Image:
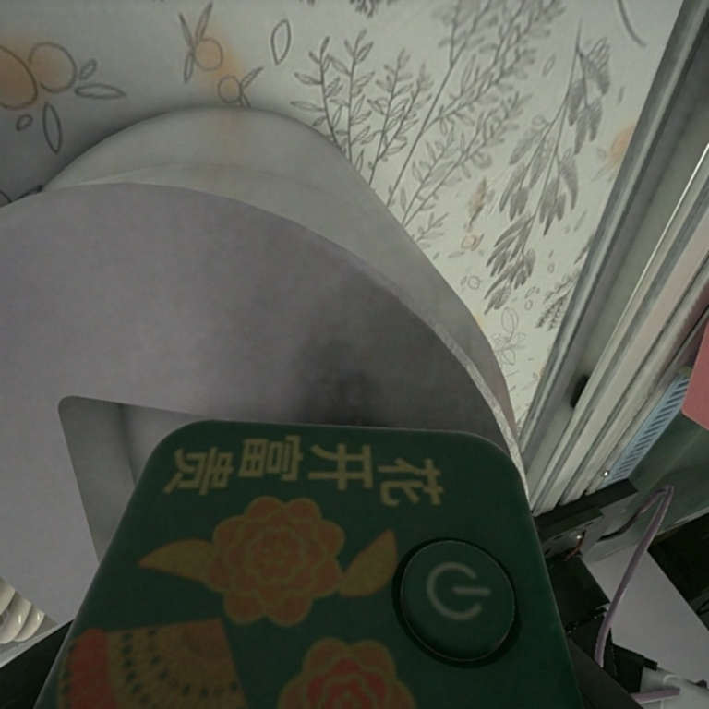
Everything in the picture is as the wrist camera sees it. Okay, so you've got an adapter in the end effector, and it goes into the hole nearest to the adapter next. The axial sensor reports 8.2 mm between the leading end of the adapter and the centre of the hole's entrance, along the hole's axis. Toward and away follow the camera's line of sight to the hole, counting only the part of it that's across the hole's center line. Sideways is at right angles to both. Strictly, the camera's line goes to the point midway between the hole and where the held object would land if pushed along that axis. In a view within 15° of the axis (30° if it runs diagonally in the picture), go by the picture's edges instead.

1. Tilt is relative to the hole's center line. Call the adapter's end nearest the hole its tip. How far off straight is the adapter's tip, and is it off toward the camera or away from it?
8°, toward the camera
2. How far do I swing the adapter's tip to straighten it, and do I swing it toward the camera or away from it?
8°, away from the camera
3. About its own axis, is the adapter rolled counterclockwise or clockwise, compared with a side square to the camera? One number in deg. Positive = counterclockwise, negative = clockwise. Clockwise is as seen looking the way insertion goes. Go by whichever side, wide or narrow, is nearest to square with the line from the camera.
2
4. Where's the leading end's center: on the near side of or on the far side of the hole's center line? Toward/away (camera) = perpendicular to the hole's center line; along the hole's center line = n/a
near side
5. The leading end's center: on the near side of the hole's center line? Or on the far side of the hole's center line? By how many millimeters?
near side, 27.8 mm
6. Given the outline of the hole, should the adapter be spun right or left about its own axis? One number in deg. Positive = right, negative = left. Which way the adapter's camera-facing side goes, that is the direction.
0
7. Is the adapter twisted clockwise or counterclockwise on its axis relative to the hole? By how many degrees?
0 degrees
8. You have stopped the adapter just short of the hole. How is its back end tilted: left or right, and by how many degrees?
Right, 12°
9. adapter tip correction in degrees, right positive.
12
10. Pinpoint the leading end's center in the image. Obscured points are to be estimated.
(336, 515)
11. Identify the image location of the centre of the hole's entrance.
(194, 516)
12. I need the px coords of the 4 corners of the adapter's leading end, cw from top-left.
(188, 411), (488, 426), (441, 588), (229, 577)
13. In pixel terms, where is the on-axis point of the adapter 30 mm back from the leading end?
(323, 689)
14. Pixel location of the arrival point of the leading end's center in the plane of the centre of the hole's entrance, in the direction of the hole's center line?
(344, 486)
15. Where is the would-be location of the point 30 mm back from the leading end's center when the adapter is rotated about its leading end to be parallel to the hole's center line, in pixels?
(293, 667)
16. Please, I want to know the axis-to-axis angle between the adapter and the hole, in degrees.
14 degrees
